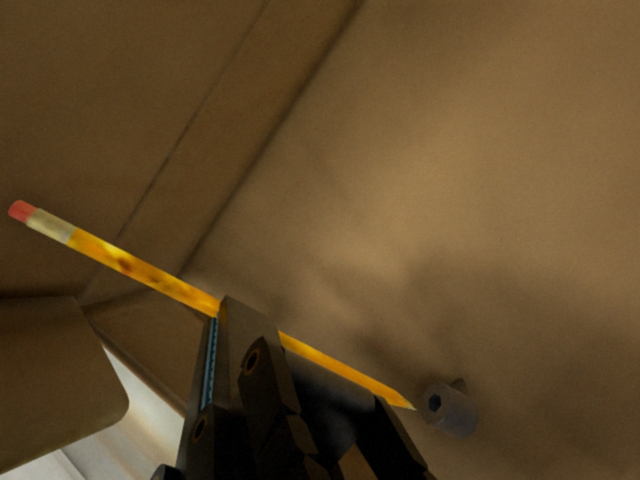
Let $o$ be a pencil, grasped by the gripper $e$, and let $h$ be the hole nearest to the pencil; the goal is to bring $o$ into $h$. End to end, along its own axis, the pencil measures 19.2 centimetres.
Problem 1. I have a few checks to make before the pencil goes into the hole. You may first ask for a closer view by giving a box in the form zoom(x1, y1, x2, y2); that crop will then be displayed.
zoom(350, 370, 450, 470)
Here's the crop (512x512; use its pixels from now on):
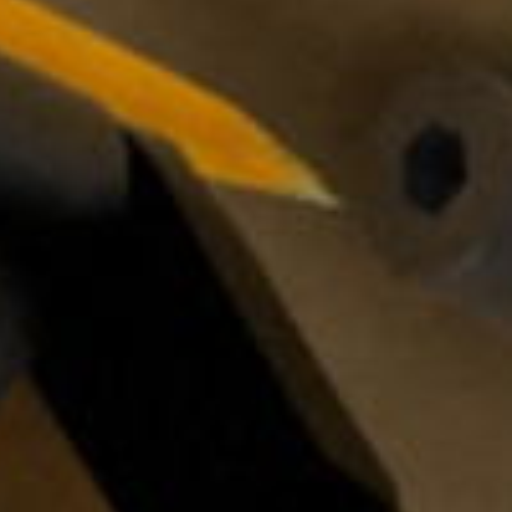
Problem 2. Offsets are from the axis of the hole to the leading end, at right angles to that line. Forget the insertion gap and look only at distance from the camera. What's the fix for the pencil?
Move it away from the camera.
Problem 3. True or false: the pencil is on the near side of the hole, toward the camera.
True
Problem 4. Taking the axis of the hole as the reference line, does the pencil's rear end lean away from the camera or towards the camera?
Towards
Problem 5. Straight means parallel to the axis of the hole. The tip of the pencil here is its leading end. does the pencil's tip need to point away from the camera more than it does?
no
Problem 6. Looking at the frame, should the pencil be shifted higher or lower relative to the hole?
Higher
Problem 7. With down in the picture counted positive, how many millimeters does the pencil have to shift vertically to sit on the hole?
-7 mm
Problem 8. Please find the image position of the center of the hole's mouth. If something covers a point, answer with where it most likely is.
(433, 167)
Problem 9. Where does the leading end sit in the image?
(343, 203)
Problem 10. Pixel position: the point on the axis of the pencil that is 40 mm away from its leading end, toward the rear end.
(47, 55)
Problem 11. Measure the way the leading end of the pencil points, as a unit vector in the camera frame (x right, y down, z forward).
[0.78, 0.51, 0.37]
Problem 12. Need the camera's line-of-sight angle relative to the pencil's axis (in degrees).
45°
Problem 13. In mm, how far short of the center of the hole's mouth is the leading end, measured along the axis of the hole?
10 mm
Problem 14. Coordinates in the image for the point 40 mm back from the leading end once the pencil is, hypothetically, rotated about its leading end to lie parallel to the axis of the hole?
(22, 42)
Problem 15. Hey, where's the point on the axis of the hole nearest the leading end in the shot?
(361, 130)
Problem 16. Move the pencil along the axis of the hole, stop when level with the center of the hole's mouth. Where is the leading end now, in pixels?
(417, 240)
